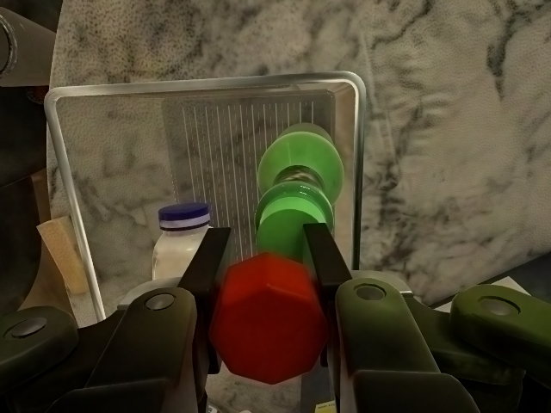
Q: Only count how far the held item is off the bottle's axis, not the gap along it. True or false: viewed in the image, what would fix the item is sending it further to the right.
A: True
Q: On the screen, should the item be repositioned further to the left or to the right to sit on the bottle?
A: It should be repositioned further to the right.
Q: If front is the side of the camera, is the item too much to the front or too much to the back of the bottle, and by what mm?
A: Too much to the back, 2.8 mm.
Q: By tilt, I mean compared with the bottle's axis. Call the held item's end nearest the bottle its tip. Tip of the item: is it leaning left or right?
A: Left.
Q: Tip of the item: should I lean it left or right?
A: Right.
